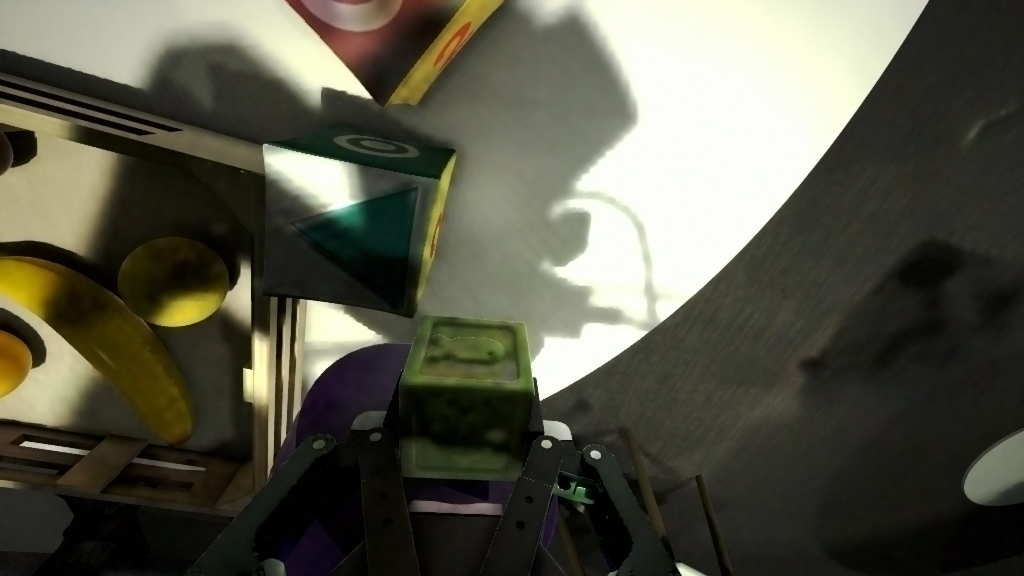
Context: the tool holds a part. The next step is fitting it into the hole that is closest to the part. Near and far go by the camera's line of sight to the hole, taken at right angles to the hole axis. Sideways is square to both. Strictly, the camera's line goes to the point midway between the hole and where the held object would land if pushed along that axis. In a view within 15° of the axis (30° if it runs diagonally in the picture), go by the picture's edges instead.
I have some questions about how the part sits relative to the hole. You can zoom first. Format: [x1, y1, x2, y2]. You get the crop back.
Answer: [280, 256, 600, 576]
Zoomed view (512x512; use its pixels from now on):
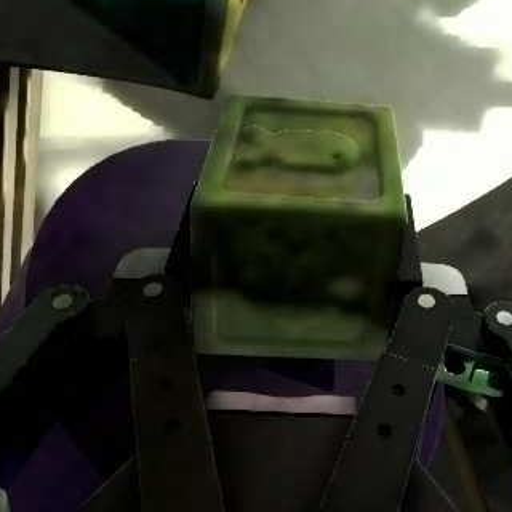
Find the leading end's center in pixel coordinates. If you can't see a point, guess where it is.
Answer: (296, 284)
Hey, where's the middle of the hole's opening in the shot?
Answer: (265, 292)
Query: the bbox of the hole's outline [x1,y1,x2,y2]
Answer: [169, 206, 335, 393]
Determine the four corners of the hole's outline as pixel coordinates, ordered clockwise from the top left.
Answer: (207, 206), (335, 259), (333, 393), (169, 336)
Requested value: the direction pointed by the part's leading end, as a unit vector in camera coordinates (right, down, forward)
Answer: [-0.11, 0.89, 0.44]
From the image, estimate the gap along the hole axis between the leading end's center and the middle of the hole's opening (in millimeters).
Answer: 15 mm
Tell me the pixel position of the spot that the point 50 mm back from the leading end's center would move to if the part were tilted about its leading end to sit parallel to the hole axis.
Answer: (378, 177)
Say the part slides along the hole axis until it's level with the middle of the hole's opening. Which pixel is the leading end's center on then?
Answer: (274, 312)
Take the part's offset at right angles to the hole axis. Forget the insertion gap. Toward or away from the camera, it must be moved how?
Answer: Away from the camera
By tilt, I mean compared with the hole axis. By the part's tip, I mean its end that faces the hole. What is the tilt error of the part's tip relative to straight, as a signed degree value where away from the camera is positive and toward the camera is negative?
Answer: +10°
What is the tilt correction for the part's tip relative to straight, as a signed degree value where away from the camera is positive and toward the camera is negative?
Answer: -10°
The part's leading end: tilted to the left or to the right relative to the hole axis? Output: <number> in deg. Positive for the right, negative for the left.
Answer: 23
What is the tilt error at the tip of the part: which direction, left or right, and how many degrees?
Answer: Right, 23°
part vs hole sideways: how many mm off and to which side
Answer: 7 mm, right
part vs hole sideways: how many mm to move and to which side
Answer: 7 mm, left
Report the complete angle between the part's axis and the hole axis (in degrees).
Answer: 25°
